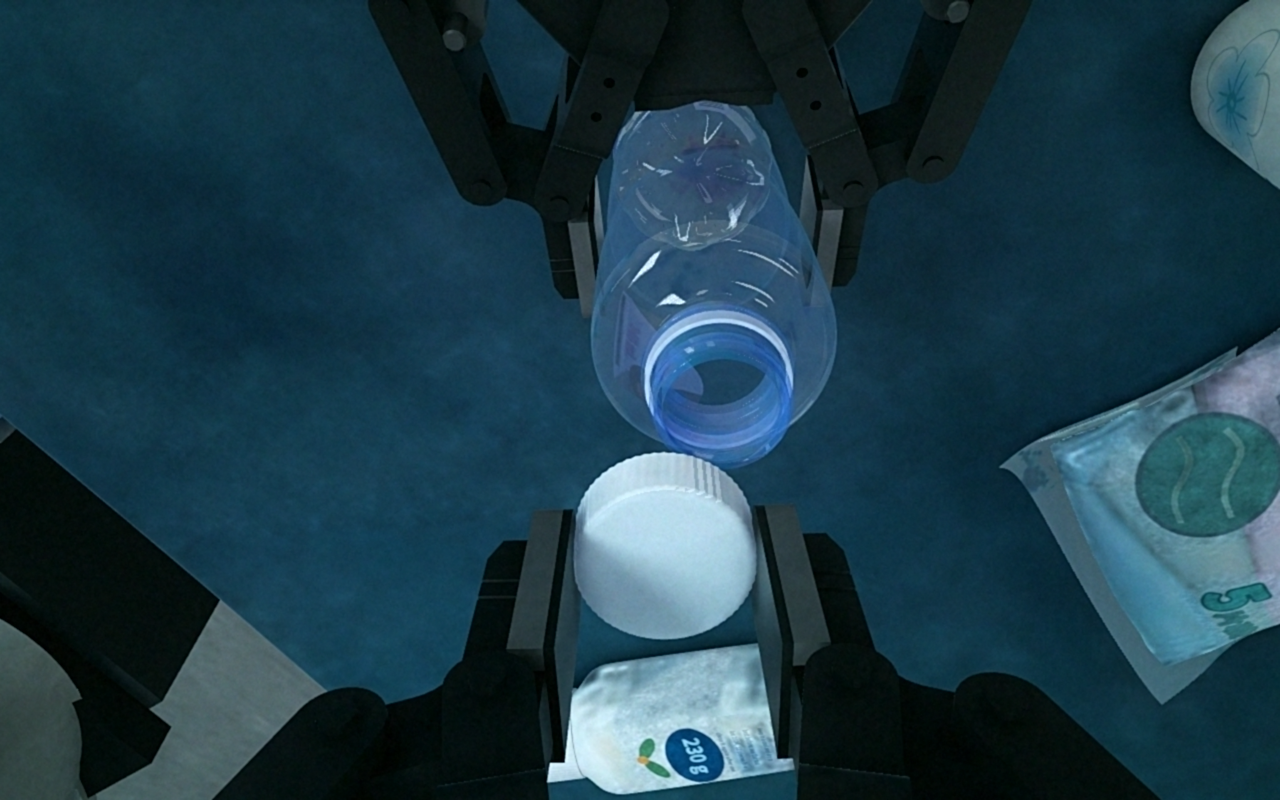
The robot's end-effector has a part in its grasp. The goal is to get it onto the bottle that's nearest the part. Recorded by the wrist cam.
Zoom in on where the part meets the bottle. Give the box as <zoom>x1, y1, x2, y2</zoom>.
<zoom>490, 310, 910, 730</zoom>
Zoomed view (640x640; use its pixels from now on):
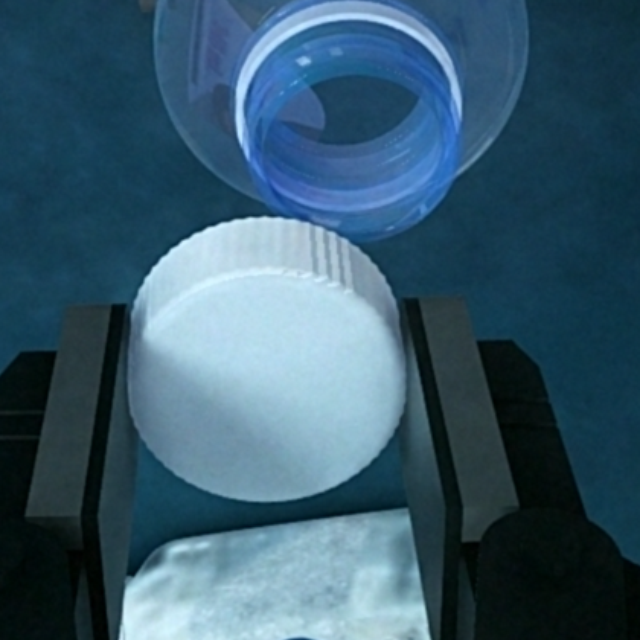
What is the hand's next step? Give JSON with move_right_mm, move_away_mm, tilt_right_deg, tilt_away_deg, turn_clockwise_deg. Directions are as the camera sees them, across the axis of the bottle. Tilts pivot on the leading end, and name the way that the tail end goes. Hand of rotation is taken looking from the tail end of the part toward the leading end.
{"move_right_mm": 12.5, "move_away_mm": -5.7, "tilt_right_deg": -1, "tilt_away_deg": 4, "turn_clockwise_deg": 0}
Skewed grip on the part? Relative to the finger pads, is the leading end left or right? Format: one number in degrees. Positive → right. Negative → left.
0
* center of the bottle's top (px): (353, 157)
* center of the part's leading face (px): (264, 334)
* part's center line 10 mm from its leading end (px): (266, 384)
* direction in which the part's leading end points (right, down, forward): [0.00, -0.43, 0.90]
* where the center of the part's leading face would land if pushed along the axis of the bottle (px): (262, 200)
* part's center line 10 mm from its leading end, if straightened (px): (265, 389)
